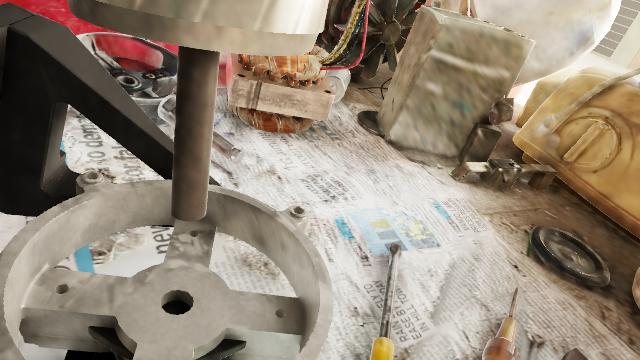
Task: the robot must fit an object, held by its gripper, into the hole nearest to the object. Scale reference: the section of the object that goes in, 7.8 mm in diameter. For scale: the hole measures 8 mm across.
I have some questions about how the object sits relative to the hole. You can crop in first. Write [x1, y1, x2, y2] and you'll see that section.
[40, 30, 370, 360]
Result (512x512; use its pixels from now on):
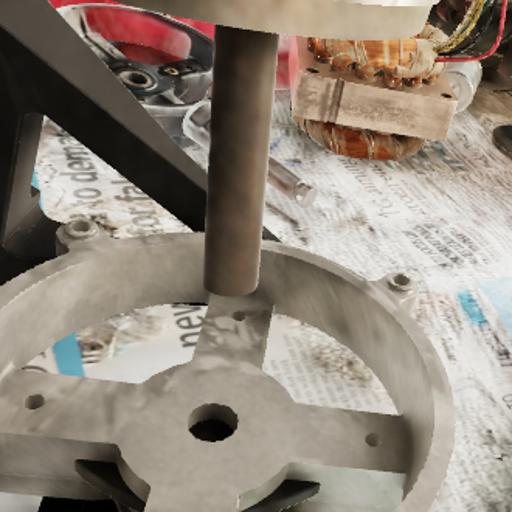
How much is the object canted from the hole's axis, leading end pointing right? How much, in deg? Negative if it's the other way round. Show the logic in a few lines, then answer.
Leading end at [230, 282]
30 mm back along its center line: [244, 82]
If it were straight, that would be at [257, 94]
The difference has a component of 15.3 px left
At about 8.27 px/mm, that's 15.3 / 8.27 = 1.9 mm
Its top leans asin(1.9 / 30) = 4° that way, so its leading end points right
Answer: 4
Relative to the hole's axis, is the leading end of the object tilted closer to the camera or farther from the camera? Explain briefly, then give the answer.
Leading end at [230, 282]
30 mm back along its center line: [244, 82]
If it were straight, that would be at [257, 94]
The difference has a component of 11.7 px farther from the camera
At about 3.06 px/mm, that's 11.7 / 3.06 = 3.8 mm
Its top leans asin(3.8 / 30) = 7° that way, so its leading end points closer to the camera
Answer: Closer
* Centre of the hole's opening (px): [213, 422]
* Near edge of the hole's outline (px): [210, 441]
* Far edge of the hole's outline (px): [215, 403]
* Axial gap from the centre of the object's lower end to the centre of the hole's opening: 30.5 mm
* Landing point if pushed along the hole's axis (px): [210, 421]
